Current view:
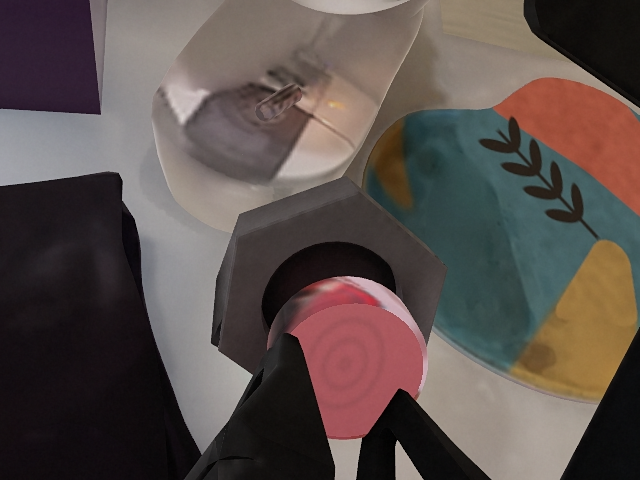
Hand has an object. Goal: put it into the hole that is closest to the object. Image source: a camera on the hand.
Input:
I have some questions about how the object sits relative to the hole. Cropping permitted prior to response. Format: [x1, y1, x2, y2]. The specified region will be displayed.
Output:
[170, 160, 490, 480]
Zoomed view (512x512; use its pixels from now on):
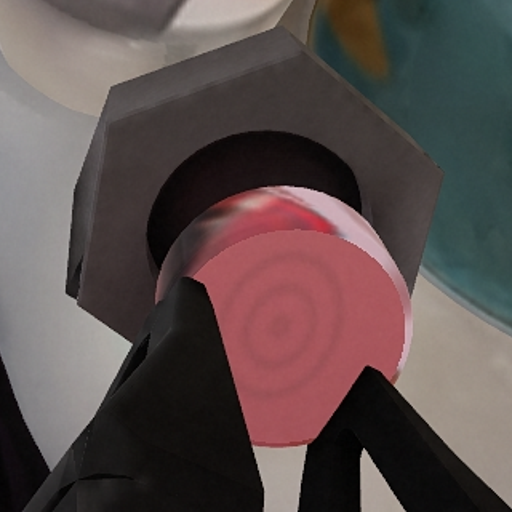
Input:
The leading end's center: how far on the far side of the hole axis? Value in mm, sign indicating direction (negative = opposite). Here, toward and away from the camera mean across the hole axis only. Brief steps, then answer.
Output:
Leading end at (274, 294), hole at (261, 239)
Gap along the axis ≈ 12.3 mm
Pushed straight in, it lands at (266, 267)
Its miss has a component of 27.9 px away from the camera
Scale that way ≈ 4.34 px/mm
Offset = 27.9 / 4.34 = 6.4 mm
=> 6.4
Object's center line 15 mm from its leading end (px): (285, 331)
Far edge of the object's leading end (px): (303, 391)
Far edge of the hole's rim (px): (290, 336)
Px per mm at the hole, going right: 4.8
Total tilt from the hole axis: 0°
